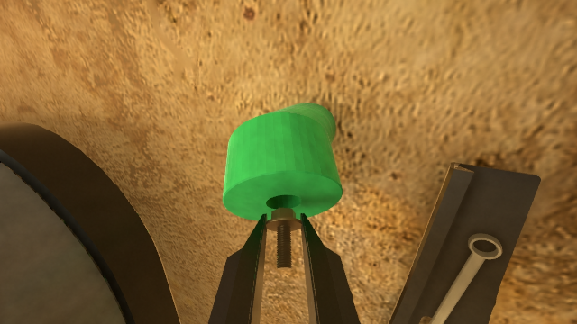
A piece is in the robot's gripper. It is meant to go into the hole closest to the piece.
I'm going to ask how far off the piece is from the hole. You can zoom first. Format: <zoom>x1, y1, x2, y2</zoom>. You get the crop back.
<zoom>190, 140, 330, 280</zoom>
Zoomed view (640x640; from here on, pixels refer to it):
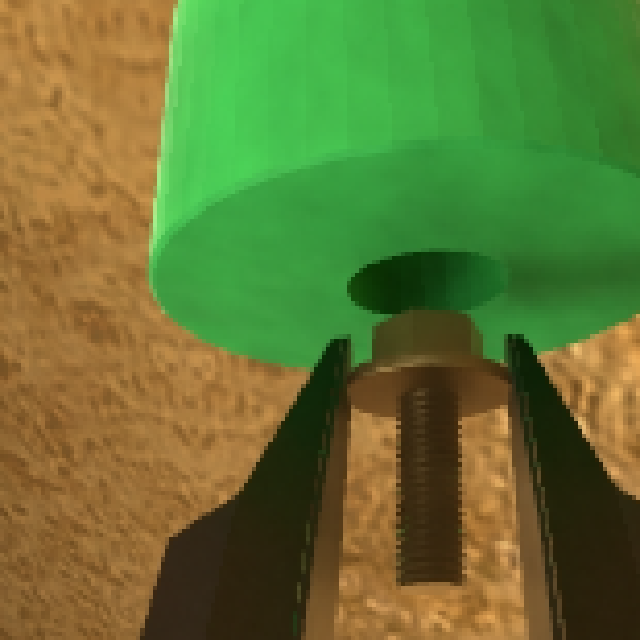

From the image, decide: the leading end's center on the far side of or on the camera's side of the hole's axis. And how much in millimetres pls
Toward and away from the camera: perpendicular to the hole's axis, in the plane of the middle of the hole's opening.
Camera's side, 6 mm

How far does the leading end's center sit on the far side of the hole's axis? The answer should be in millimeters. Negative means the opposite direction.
-6

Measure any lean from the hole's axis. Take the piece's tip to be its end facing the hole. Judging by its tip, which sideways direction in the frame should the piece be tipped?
Left
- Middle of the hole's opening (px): (428, 285)
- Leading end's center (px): (428, 327)
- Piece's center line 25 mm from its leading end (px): (430, 561)
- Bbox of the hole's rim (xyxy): [346, 250, 509, 316]
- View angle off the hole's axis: 67 deg
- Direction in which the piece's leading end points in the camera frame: [-0.02, -0.81, 0.58]
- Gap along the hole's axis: 8 mm
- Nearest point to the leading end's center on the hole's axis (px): (433, 345)
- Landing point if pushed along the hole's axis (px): (423, 266)
